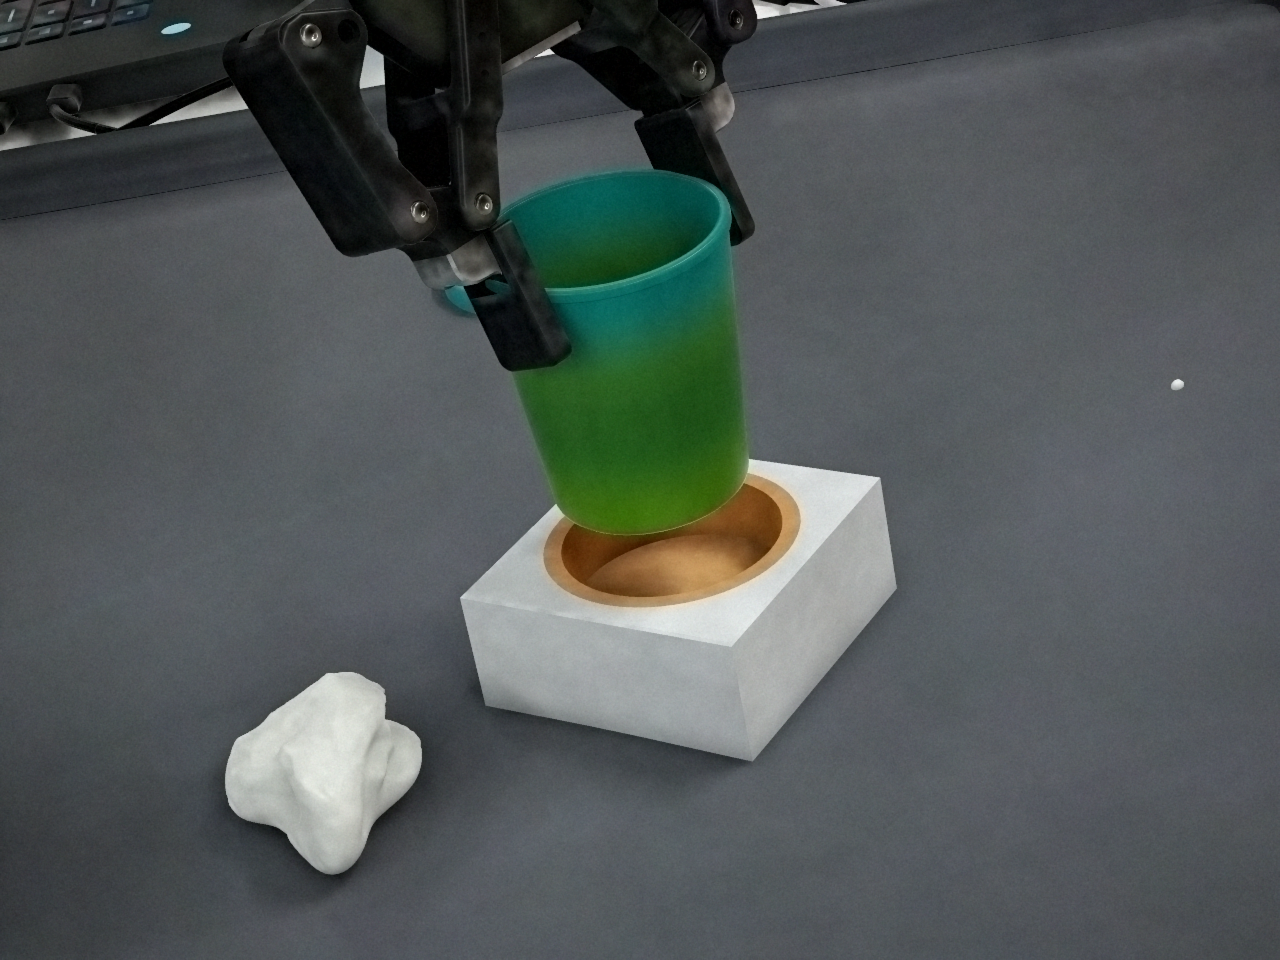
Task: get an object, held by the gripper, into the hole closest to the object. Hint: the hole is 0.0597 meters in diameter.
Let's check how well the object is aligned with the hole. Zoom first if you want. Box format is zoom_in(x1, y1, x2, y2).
zoom_in(400, 50, 1060, 710)
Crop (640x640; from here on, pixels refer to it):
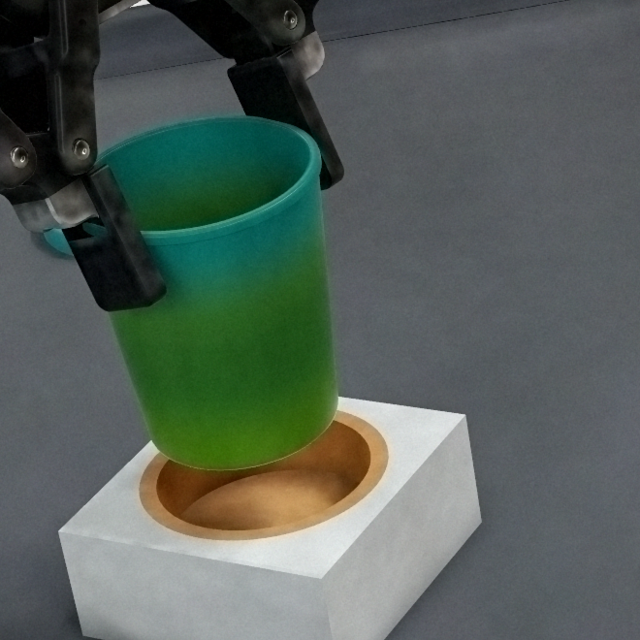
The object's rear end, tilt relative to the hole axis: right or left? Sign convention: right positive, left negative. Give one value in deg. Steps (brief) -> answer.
Leading end at [245, 421]
50 mm back along its center line: [211, 261]
If it were straight, that would be at [213, 259]
The difference has a component of 2.2 px left
At about 3.8 px/mm, that's 2.2 / 3.8 = 0.6 mm
Its rear end leans asin(0.6 / 50) = 1° that way, so its leading end points right
Answer: -1
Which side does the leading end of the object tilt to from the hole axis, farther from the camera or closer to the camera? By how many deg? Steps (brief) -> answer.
If it were straight, the object would be seen about 60° from end-on
It's seen about 59° from end-on
Its rear end leans 60 - 59 = 1° closer to the camera, so its leading end points farther from the camera
Answer: 1 deg farther
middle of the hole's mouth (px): [263, 470]
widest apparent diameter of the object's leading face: 188 px
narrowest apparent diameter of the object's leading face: 96 px
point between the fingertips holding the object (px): [236, 264]
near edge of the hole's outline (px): [274, 526]
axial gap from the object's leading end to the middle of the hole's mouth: 15.9 mm
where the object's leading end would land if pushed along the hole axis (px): [254, 470]
